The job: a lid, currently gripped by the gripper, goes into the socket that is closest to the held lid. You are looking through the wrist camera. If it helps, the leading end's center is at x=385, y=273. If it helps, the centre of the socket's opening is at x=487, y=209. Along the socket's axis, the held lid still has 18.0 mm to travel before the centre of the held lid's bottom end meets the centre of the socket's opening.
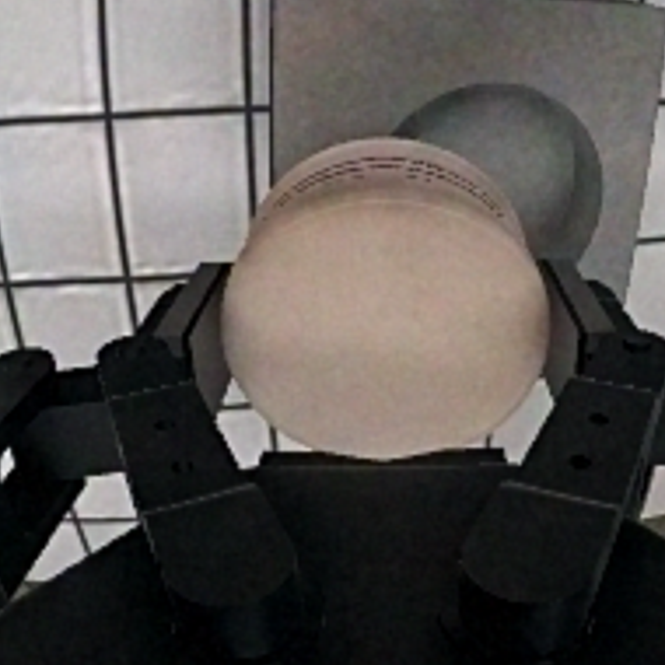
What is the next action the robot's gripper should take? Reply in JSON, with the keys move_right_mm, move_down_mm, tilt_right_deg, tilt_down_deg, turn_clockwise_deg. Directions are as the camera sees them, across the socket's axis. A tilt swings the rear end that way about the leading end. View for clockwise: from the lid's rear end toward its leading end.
{"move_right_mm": 30.3, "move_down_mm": -5.1, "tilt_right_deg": 11, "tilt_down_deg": 0, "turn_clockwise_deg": 0}
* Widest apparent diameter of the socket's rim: 256 px
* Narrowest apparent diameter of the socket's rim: 224 px
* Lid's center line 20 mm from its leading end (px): x=385, y=319
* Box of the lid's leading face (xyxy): [244, 137, 525, 387]
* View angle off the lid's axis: 28°
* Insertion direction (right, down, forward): [-0.27, -0.34, 0.90]
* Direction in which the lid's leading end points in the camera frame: [-0.08, -0.36, 0.93]
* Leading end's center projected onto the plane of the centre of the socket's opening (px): x=371, y=241
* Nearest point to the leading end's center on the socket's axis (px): x=511, y=238
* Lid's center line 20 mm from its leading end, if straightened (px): x=404, y=317
